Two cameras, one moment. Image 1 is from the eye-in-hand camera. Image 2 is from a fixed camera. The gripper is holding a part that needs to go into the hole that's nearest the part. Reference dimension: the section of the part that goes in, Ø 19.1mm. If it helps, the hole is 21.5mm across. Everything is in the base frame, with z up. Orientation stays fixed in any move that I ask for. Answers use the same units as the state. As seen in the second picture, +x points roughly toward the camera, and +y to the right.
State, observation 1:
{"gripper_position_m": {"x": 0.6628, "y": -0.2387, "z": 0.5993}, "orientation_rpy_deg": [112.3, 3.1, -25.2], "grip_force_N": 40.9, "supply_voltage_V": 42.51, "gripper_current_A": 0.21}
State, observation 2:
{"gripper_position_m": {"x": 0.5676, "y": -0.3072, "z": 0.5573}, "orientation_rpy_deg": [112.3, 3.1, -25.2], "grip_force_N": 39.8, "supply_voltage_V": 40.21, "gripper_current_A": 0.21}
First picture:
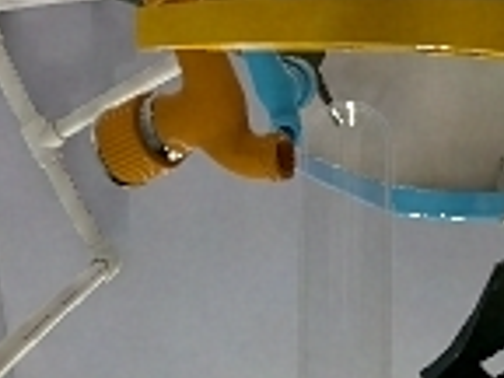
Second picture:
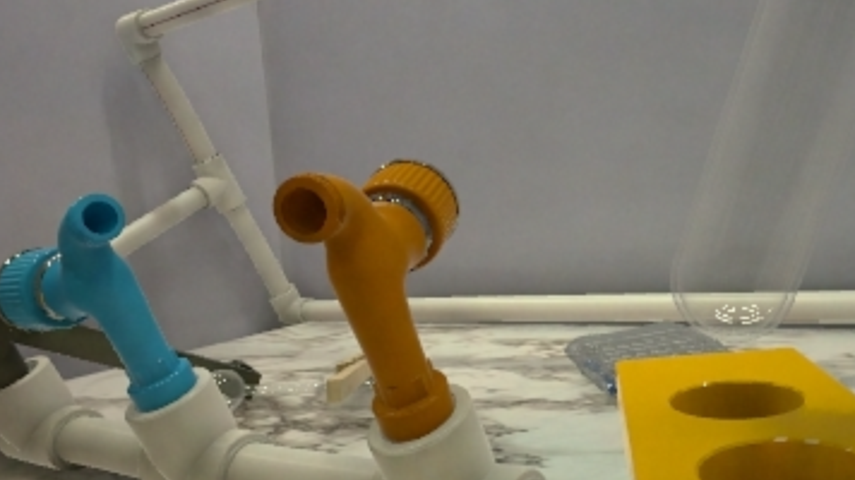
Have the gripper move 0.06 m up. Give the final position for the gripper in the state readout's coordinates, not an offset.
{"x": 0.5676, "y": -0.3072, "z": 0.6173}
